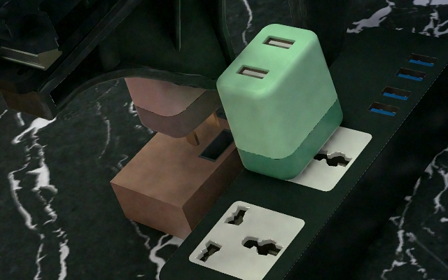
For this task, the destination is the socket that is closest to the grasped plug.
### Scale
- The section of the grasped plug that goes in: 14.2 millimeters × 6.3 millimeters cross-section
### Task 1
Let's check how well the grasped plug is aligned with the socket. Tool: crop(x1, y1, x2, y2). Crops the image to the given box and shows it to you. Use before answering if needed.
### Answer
crop(160, 70, 280, 190)
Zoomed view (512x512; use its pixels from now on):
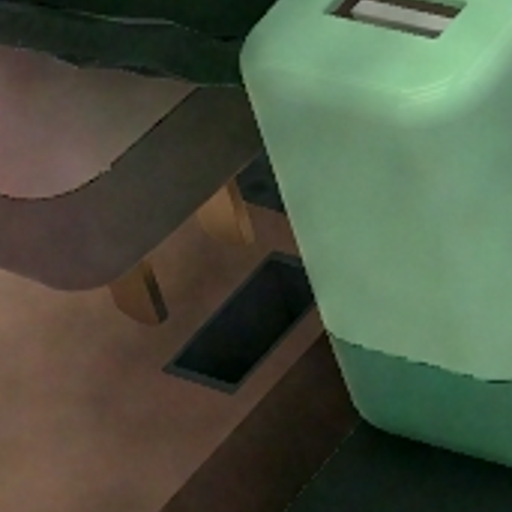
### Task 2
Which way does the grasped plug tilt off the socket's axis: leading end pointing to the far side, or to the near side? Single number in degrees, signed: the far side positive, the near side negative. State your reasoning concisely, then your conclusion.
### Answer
Leading end at [188, 279]
20 mm back along its center line: [131, 121]
If it were straight, that would be at [129, 125]
The difference has a component of 3.7 px to the far side
At about 6.31 px/mm, that's 3.7 / 6.31 = 0.6 mm
Its tail end leans asin(0.6 / 20) = 2° that way, so its leading end points to the near side
Answer: -2
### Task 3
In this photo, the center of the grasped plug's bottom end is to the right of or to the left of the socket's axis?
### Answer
Left
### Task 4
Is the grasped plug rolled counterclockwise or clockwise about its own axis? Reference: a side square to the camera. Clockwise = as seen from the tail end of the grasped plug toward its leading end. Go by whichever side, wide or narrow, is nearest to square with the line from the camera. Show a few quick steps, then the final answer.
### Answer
Across its leading end, its midline runs from [140, 324] to [236, 236]
Square to the camera, that would run from [120, 304] to [257, 254]
So it's rolled about 34° counterclockwise
Answer: Counterclockwise
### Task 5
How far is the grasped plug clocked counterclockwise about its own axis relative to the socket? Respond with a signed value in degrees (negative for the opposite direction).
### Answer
-4
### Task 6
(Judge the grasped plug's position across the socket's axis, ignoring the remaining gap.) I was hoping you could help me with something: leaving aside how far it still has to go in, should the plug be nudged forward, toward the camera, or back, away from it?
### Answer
forward
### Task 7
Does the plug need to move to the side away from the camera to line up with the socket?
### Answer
No
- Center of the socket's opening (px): [253, 321]
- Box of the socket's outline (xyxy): [171, 258, 334, 385]
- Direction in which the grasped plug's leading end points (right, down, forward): [0.27, 0.75, 0.60]
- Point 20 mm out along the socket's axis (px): [195, 167]
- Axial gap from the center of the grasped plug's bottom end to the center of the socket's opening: 3.0 mm
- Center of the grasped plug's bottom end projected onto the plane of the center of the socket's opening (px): [197, 302]
